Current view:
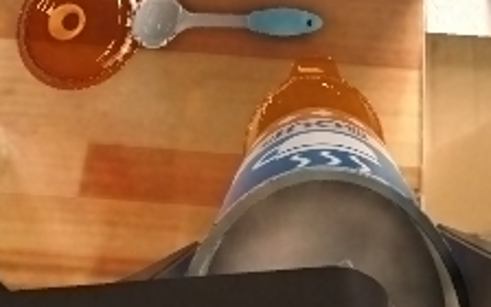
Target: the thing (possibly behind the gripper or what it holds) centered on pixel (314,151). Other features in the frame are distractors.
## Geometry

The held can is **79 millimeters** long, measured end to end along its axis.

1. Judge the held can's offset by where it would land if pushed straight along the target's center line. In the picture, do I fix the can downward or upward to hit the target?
Fix it downward in the picture.
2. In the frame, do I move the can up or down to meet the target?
down
